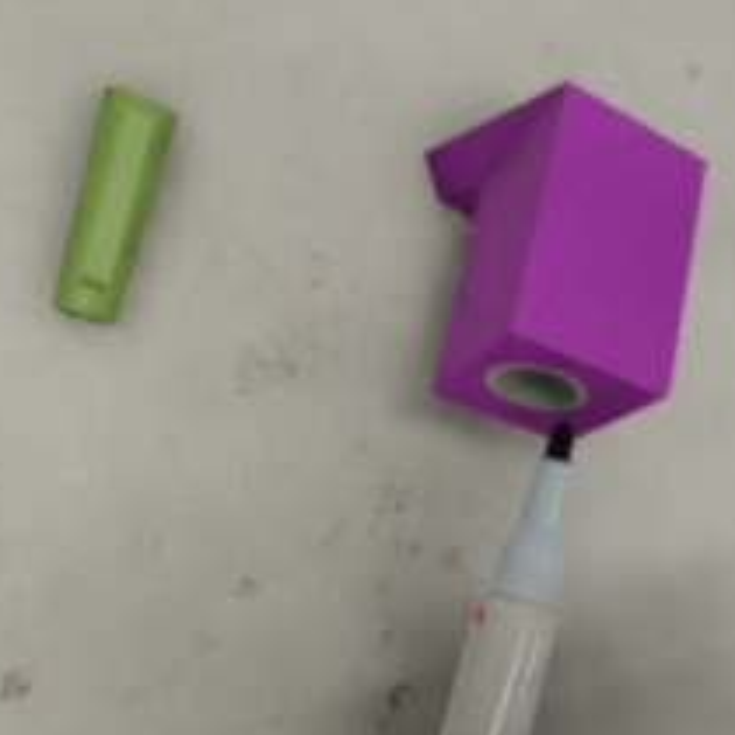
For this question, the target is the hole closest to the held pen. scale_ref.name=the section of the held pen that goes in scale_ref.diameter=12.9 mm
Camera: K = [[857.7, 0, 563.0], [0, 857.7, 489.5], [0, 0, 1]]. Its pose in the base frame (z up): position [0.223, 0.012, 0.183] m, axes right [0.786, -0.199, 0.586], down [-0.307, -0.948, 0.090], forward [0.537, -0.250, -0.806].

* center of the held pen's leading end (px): (566, 421)
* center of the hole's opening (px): (536, 388)
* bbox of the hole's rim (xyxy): [492, 367, 579, 407]
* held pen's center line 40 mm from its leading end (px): (505, 655)
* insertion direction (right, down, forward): [0.18, -0.94, 0.30]
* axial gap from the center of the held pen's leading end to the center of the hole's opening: 8.6 mm
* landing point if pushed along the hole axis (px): (575, 375)
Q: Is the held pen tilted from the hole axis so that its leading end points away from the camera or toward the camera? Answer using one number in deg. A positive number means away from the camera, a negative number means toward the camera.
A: -5
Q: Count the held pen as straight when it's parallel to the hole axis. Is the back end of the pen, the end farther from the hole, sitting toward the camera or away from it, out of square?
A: Away from it
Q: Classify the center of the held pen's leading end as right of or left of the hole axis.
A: right
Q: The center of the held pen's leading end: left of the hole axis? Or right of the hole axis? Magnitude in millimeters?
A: right, 6.3 mm
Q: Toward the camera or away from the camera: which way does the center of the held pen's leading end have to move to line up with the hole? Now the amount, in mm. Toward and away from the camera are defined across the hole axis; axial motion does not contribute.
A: away, 8.7 mm
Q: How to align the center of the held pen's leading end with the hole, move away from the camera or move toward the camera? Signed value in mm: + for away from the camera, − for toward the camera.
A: 8.7
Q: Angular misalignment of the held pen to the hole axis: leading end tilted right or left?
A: right
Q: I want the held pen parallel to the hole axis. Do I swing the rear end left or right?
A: right
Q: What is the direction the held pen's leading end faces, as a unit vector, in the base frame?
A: [0.59, 0.80, -0.11]
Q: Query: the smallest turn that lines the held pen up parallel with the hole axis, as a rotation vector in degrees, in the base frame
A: [-5, 4, -1]
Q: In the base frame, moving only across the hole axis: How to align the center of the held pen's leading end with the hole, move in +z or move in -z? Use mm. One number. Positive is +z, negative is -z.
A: -10.5
